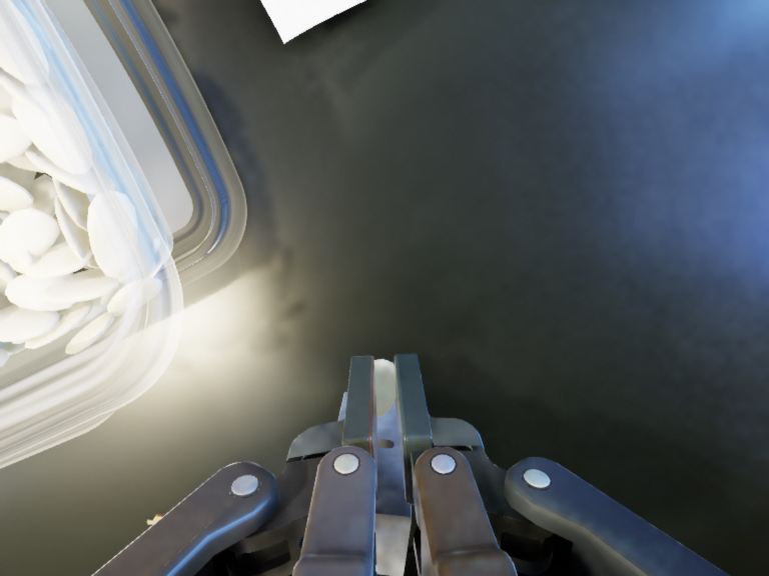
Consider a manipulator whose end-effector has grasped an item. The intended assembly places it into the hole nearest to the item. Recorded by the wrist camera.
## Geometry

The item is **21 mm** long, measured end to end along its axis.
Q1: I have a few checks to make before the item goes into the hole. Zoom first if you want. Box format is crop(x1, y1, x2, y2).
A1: crop(300, 330, 430, 460)
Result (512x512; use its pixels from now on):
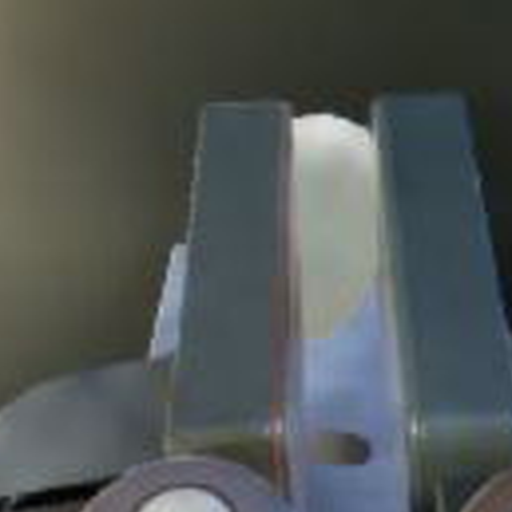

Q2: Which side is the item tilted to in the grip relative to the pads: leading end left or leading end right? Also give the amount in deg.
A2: 6° left

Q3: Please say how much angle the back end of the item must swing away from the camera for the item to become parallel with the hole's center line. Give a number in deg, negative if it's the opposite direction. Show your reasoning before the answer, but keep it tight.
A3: If it were straight, the item would be seen about 58° from end-on
It's seen about 52° from end-on
Its back end leans 58 - 52 = 6° towards the camera, so its leading end points away from the camera
Final answer: 6

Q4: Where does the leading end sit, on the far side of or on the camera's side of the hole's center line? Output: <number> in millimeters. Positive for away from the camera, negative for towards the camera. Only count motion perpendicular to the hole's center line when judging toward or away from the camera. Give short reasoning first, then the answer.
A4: Leading end at (299, 341), hole at (287, 443)
Gap along the axis ≈ 8.9 mm
Pushed straight in, it lands at (288, 437)
Its miss has a component of 6.2 px away from the camera
Scale that way ≈ 7.53 px/mm
Offset = 6.2 / 7.53 = 0.8 mm
Final answer: 0.8

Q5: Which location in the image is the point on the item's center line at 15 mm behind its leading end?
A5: (318, 181)

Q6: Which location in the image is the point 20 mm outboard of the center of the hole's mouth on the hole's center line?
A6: (312, 222)

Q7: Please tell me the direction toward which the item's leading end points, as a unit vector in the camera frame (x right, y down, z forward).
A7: [-0.10, 0.93, 0.36]

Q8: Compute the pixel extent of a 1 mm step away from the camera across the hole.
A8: 7.6

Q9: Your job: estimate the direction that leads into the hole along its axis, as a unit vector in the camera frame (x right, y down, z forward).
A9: [-0.10, 0.96, 0.27]

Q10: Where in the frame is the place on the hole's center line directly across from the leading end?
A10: (298, 346)

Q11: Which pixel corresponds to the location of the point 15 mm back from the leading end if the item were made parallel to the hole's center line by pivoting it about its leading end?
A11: (318, 171)
